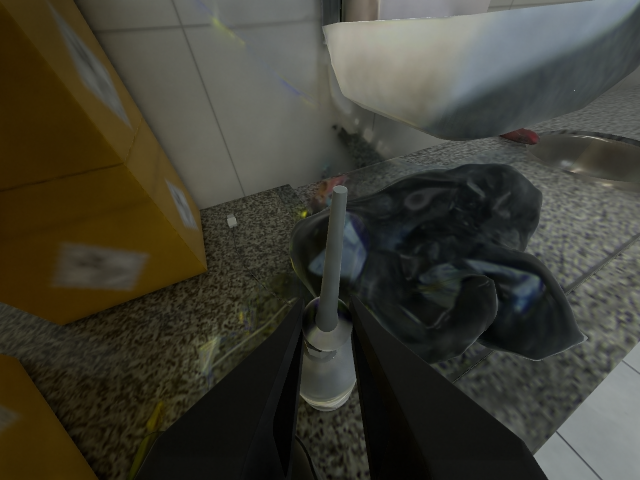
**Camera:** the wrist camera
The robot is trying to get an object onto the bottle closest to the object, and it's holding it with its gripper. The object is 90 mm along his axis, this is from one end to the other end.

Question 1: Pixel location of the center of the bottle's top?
[319, 334]
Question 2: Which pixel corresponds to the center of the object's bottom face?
[327, 326]
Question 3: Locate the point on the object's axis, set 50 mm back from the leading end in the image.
[326, 308]
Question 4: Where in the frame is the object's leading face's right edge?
[349, 323]
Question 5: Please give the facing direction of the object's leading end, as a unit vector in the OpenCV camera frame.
[0.04, 0.49, 0.87]
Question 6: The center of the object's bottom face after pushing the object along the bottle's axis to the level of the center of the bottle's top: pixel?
[327, 333]
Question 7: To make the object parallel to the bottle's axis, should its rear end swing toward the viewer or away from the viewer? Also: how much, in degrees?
away, 14°
